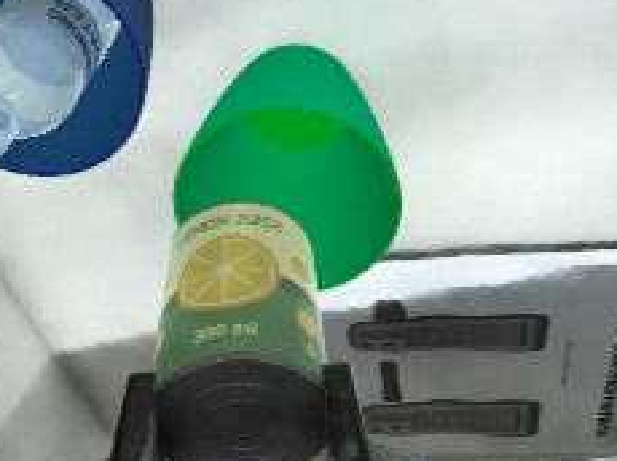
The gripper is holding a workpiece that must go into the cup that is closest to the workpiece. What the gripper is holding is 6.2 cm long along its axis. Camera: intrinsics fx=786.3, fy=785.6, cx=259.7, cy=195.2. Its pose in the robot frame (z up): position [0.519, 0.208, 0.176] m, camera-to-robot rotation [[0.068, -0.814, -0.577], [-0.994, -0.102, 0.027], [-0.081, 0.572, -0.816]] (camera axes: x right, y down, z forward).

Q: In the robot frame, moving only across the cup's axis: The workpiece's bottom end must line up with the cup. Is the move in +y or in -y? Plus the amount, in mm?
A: -y, 12.4 mm
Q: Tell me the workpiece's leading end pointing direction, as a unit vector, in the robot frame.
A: [-0.02, 0.10, -0.99]
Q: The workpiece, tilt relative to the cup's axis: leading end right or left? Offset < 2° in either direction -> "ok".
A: Left
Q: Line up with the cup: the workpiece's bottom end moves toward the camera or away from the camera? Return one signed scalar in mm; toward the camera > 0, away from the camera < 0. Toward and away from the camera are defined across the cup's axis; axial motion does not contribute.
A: -7.5
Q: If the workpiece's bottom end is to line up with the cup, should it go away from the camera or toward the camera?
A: Away
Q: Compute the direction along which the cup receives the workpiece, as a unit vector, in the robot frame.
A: [0.00, 0.00, -1.00]
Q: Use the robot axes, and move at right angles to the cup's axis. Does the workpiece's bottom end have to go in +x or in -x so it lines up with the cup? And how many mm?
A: -x, 7.9 mm
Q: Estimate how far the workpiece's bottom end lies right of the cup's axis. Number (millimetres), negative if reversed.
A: -12.6
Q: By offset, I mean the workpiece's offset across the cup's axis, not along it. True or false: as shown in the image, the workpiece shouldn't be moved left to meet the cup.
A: True
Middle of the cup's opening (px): (286, 209)
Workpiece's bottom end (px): (240, 257)
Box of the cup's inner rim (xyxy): [177, 112, 398, 291]
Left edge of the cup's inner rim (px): (176, 195)
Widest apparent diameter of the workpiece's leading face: 143 px
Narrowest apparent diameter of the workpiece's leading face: 112 px
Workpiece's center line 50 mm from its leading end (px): (240, 386)
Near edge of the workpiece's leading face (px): (246, 198)
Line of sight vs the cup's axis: 36°
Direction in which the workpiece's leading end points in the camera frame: [-0.02, -0.56, 0.83]
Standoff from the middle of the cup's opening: 37.1 mm
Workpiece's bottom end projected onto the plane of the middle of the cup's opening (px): (251, 186)
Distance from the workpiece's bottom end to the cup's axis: 14.7 mm
